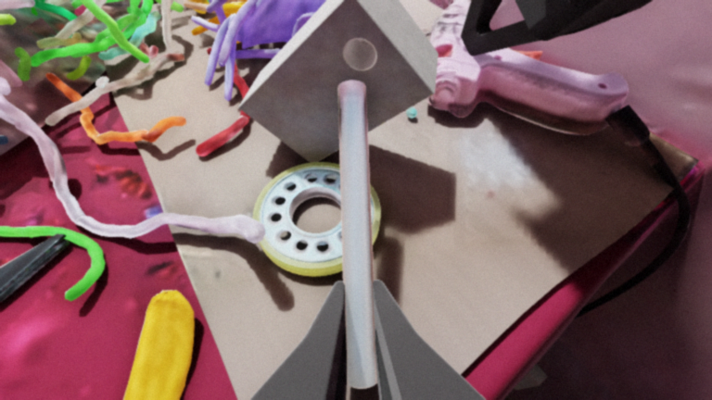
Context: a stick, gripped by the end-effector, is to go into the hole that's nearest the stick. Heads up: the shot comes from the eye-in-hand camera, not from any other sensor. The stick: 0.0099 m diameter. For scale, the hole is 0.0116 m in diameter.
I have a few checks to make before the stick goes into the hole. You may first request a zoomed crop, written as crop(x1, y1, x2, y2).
crop(240, 0, 450, 210)
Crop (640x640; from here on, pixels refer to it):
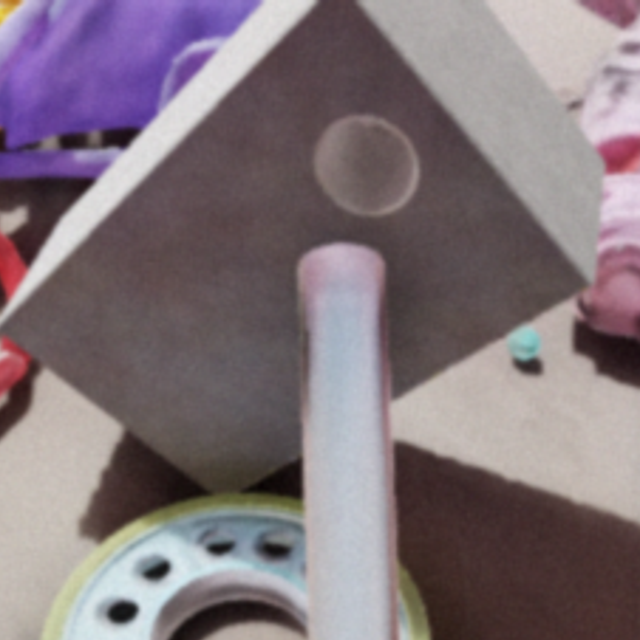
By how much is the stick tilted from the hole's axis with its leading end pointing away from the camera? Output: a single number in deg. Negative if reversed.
-22
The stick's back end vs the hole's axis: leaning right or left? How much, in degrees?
Right, 19°
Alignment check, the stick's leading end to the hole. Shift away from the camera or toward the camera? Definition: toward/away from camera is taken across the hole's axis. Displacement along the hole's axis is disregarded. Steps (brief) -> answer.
Leading end at (341,266), hole at (366,167)
Gap along the axis ≈ 13.7 mm
Pushed straight in, it lands at (363,199)
Its miss has a component of 30.5 px away from the camera
Scale that way ≈ 7.36 px/mm
Offset = 30.5 / 7.36 = 4.1 mm
Answer: Toward
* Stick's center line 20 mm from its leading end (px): (347,429)
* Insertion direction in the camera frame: [0.19, -0.80, 0.56]
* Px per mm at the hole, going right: 8.4
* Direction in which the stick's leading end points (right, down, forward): [-0.03, -0.99, 0.16]
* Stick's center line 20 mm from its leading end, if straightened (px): (303,381)
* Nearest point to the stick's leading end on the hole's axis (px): (343,234)
